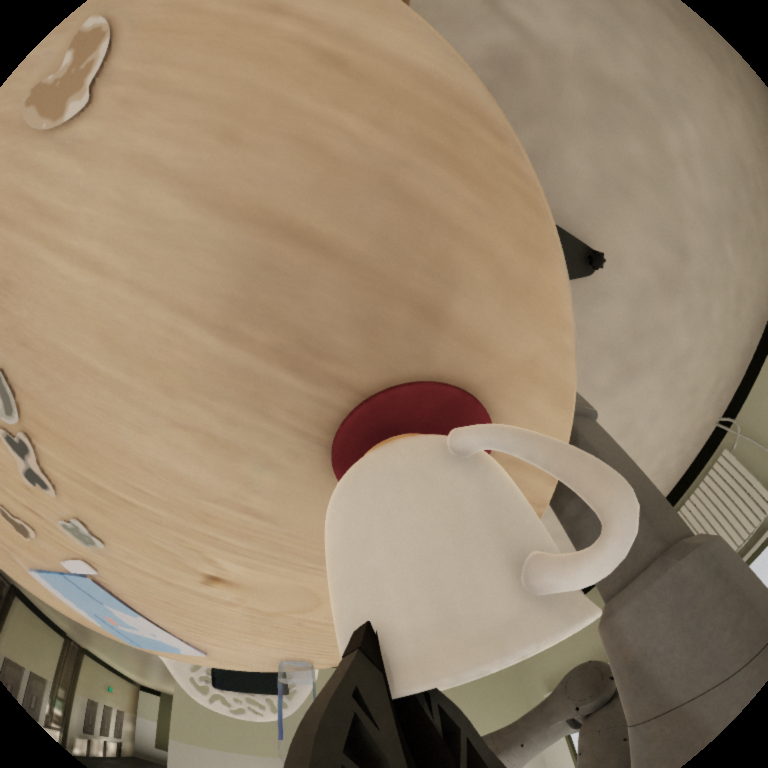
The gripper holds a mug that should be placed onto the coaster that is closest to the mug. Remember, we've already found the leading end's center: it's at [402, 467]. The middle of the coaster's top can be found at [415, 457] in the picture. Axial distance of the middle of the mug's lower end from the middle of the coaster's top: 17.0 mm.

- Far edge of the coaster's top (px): [428, 506]
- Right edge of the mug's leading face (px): [446, 452]
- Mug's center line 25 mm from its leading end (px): [416, 507]
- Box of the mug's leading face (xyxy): [355, 432, 446, 496]
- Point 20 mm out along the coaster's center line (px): [423, 482]
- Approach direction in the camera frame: [-0.13, -0.48, 0.87]
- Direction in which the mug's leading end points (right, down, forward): [-0.22, -0.55, 0.81]
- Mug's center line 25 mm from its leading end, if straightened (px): [411, 505]
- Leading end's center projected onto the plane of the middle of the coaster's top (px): [396, 446]
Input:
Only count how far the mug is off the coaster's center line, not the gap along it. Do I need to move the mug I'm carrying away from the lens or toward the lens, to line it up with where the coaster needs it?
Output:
I need to move it away from the lens.
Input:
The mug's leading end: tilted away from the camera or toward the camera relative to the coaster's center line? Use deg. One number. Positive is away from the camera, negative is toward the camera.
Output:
-6
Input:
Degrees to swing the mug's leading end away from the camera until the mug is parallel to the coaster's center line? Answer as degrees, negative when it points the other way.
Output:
6
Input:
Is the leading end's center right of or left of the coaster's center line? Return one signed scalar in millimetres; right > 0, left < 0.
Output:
-9
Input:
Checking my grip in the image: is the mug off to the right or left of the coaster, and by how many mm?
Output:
Left, 9 mm
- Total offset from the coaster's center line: 15 mm
